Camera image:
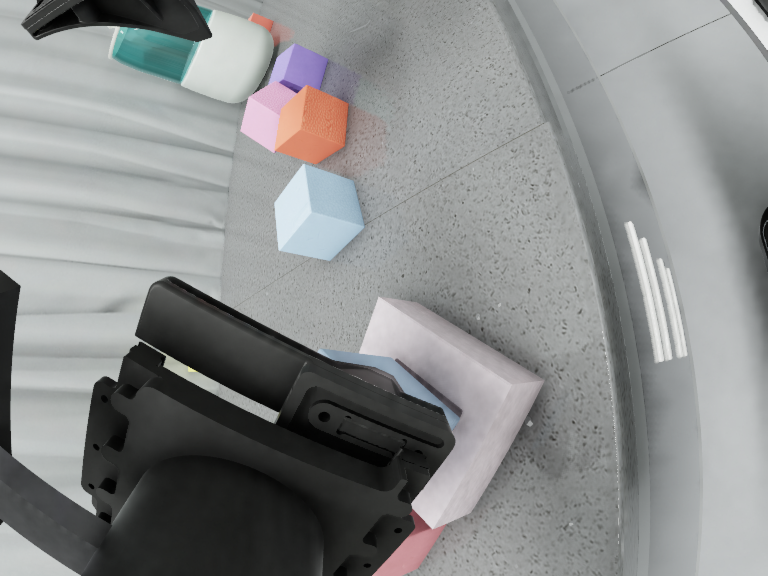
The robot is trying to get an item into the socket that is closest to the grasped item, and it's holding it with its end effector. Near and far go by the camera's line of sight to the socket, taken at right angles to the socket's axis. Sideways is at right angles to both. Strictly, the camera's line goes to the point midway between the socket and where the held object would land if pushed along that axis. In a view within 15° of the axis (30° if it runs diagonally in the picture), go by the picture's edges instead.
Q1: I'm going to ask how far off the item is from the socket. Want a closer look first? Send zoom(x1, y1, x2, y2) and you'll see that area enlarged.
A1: zoom(260, 316, 520, 576)
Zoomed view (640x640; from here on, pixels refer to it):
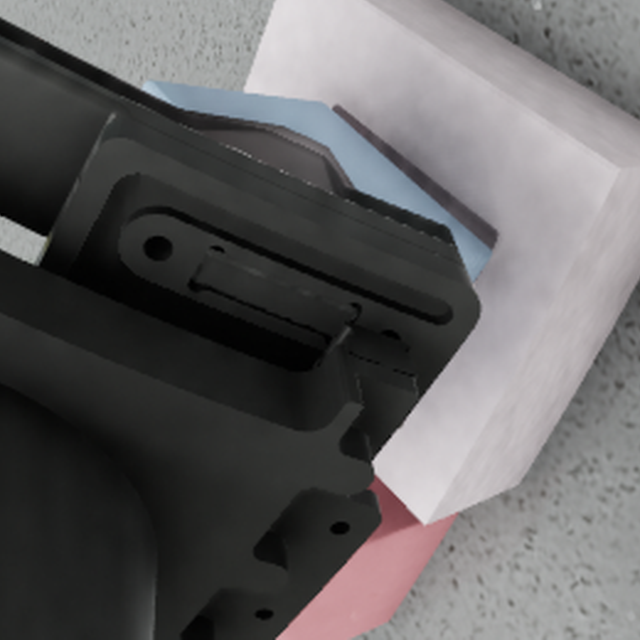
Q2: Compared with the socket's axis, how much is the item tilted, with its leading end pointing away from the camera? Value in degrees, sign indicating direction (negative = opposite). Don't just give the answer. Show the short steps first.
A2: If it were straight, the item would be seen about 47° from end-on
It's seen about 37° from end-on
Its tail end leans 47 - 37 = 10° closer to the camera, so its leading end points farther from the camera
So: 10
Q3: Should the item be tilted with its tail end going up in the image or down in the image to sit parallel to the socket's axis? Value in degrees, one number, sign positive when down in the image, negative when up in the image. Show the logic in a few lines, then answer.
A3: Leading end at [342, 268]
10 mm back along its center line: [314, 271]
If it were straight, that would be at [309, 272]
The difference has a component of 0.8 px up in the image
At about 4.49 px/mm, that's 0.8 / 4.49 = 0.2 mm
Its tail end leans asin(0.2 / 10) = 1° that way, so its leading end points down in the image
So: 1
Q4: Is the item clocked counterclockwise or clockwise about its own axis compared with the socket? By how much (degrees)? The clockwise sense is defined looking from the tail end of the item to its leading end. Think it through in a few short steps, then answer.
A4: Across its leading end, its midline runs from [267, 193] to [426, 351]
Matched to the socket, that would run from [263, 201] to [432, 341]
So it's rolled about 5° clockwise
So: 5 degrees clockwise
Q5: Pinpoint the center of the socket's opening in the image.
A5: [367, 265]
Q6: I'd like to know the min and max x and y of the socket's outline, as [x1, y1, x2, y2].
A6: [262, 101, 500, 431]
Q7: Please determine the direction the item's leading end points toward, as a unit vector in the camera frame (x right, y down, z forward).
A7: [0.63, 0.21, 0.75]
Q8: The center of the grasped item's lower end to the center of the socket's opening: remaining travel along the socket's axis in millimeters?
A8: 7.9 mm
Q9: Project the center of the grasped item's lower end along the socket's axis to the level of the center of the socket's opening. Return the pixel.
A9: [367, 265]
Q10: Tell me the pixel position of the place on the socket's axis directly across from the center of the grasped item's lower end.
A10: [342, 268]
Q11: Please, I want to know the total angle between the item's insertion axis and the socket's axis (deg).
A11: 11
